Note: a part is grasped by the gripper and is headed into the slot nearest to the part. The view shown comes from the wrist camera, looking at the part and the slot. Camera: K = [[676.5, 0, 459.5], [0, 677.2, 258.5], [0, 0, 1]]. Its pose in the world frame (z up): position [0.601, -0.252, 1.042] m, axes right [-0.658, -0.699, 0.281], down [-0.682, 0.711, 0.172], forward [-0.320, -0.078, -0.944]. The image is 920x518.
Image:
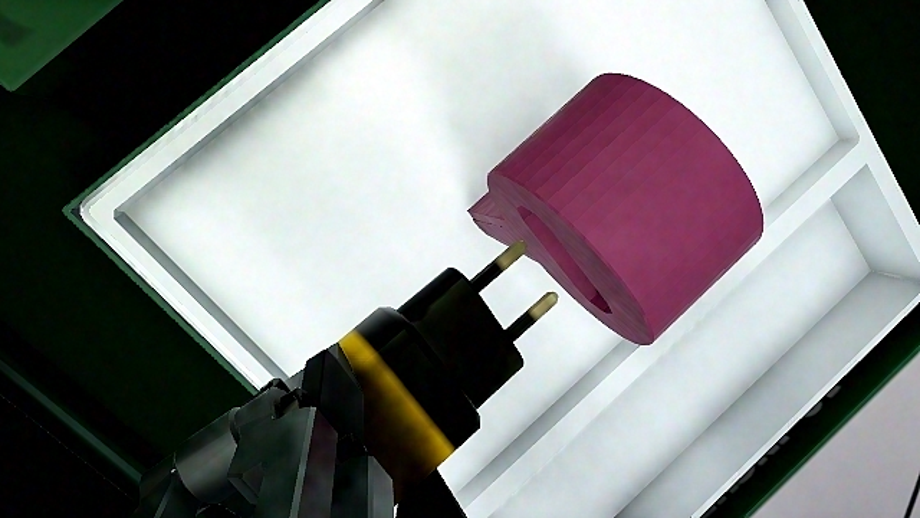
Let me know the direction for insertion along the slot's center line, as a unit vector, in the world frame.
[-0.06, -1.00, 0.00]
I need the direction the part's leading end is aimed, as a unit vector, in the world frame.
[-0.13, -0.99, -0.10]
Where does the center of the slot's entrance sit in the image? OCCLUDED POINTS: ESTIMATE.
(564, 260)
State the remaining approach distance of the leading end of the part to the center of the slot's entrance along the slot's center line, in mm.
6.3 mm
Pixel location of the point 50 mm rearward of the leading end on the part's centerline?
(396, 395)
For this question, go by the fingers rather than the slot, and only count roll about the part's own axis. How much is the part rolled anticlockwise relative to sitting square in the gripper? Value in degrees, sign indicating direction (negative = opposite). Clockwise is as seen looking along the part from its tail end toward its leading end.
-6
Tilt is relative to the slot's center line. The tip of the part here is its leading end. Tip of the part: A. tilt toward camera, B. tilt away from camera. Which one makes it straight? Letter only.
A
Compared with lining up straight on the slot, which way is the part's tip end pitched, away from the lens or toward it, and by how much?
Away from the lens, 7°
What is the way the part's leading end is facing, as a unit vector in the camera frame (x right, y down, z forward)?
[0.75, -0.63, 0.22]
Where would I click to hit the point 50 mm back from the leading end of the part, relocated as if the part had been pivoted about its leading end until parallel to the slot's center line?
(401, 398)
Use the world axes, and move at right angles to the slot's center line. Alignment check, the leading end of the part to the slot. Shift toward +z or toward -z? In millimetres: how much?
+z, 0.9 mm
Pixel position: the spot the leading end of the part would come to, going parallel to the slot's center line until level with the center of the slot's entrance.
(557, 253)
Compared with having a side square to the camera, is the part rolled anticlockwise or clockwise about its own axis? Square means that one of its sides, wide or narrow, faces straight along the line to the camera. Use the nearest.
Clockwise
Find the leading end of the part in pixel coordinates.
(540, 269)
